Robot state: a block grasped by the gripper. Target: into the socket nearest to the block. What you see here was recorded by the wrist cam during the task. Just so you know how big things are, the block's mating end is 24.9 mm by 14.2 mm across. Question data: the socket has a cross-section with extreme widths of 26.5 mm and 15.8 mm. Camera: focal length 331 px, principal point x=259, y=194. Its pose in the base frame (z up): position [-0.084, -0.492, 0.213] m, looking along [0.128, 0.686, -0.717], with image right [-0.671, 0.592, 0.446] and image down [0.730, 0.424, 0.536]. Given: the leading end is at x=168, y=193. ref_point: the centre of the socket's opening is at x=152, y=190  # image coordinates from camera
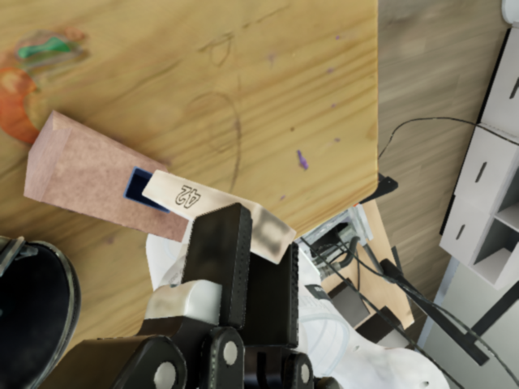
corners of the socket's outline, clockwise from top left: x=136, y=167, x=177, y=185, x=168, y=212, x=124, y=196
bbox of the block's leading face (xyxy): [140, 168, 193, 215]
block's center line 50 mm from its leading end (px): x=227, y=218
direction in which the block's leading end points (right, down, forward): [-0.67, -0.20, 0.72]
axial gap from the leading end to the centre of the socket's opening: 15.2 mm
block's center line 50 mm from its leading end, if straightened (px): x=235, y=203
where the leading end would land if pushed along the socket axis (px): x=153, y=190

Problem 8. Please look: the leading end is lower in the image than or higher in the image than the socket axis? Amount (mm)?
0.0 mm

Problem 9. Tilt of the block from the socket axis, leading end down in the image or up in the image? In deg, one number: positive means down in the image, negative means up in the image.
-7

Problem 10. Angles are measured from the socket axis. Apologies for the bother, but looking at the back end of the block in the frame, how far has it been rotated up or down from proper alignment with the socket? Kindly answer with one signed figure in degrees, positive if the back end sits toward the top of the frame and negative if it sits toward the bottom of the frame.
-7°

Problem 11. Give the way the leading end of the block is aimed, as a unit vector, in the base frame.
[0.39, 0.01, -0.92]

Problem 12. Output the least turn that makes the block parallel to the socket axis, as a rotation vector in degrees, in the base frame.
[-1, -8, 0]

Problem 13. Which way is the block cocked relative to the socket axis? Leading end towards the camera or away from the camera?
away

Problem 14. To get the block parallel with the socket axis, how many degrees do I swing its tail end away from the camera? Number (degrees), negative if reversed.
3

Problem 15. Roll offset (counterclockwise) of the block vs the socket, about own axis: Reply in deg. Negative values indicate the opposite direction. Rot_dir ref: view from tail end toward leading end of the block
-8

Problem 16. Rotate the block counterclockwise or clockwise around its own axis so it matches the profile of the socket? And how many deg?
counterclockwise, 8 deg

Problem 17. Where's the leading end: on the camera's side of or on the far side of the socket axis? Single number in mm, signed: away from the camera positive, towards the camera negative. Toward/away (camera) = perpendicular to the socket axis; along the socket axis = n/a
0.2

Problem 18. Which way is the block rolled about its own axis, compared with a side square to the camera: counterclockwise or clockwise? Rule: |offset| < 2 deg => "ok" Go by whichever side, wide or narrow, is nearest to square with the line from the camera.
clockwise
